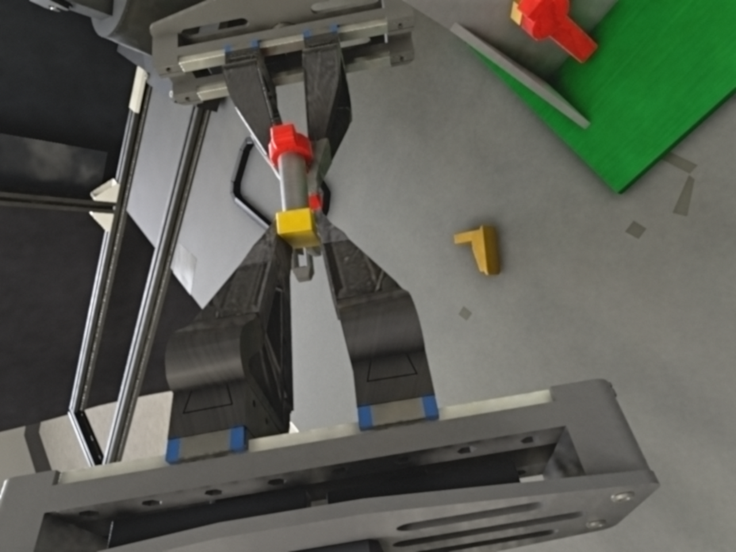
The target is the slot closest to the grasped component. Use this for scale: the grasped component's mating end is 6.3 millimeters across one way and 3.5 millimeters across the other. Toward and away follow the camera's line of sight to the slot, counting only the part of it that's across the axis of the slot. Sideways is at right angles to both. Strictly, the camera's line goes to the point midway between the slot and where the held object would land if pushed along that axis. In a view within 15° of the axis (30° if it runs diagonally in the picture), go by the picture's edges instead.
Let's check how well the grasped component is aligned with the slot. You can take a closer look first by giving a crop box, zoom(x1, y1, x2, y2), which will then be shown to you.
zoom(260, 210, 360, 310)
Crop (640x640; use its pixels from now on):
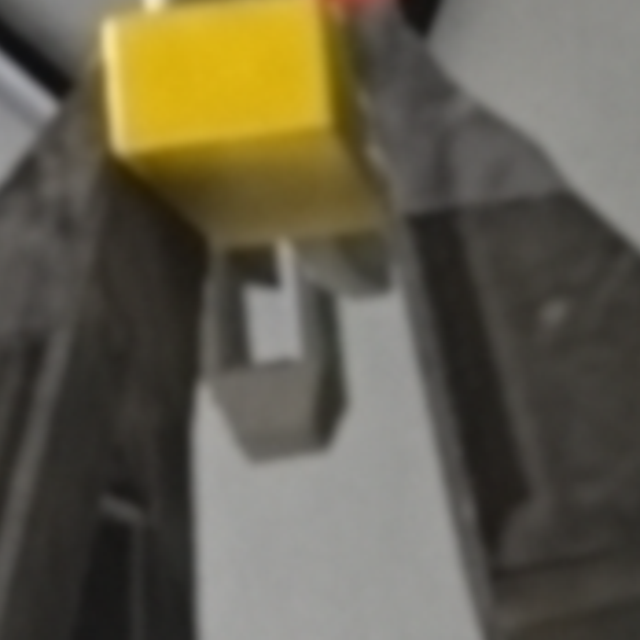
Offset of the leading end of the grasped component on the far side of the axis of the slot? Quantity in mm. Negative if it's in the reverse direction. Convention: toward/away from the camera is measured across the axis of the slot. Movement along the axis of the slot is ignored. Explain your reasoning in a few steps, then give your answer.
Leading end at (369, 271), slot at (253, 295)
Gap along the axis ≈ 3.2 mm
Pushed straight in, it lands at (378, 290)
Its miss has a component of 54.5 px towards the camera
Scale that way ≈ 12.88 px/mm
Offset = 54.5 / 12.88 = 4.2 mm
Final answer: -4.2
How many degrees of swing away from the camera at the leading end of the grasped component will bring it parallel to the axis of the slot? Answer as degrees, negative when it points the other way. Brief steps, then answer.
If it were straight, the grasped component would be seen about 27° from end-on
It's seen about 16° from end-on
Its rear end leans 27 - 16 = 11° towards the camera, so its leading end points away from the camera
Final answer: -11
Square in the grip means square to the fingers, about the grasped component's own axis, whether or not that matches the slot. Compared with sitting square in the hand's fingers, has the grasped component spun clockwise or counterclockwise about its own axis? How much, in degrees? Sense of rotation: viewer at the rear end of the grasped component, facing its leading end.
Clockwise, 3°
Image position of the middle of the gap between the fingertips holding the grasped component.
(276, 129)
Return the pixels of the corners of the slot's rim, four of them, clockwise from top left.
(215, 236), (279, 224), (292, 355), (227, 366)
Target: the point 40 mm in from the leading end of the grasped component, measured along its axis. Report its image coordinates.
(248, 110)
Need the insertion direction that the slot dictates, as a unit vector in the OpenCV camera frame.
[0.10, 0.36, 0.93]
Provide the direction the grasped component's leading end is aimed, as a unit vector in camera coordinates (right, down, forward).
[0.07, 0.18, 0.98]
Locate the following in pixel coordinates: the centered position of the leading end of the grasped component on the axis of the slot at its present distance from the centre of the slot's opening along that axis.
(242, 276)
